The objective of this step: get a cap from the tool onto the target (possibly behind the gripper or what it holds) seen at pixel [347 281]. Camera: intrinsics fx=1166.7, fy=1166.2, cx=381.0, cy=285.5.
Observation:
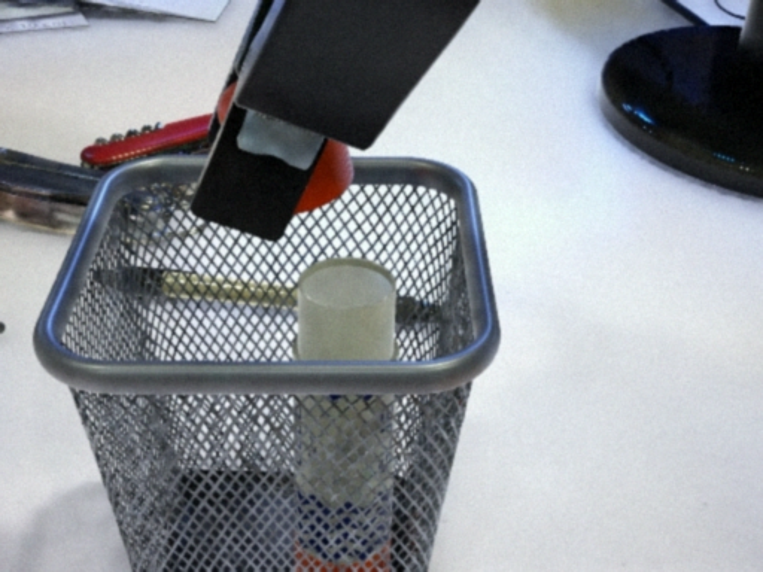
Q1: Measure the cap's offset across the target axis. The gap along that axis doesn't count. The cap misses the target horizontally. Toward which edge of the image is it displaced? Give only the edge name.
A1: left
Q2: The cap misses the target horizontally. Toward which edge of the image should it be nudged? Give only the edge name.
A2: right
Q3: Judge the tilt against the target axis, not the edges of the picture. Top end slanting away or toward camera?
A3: toward
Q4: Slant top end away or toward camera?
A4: away
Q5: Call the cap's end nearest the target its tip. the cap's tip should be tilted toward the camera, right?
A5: yes
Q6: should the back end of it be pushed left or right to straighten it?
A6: right
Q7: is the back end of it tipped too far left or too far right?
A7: left
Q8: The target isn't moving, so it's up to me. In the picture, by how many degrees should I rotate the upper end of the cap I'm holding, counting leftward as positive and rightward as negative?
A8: -12°
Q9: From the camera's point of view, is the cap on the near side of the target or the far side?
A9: The far side.
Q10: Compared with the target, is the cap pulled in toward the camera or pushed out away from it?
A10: Pushed out
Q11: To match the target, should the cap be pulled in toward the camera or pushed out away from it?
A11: Pulled in
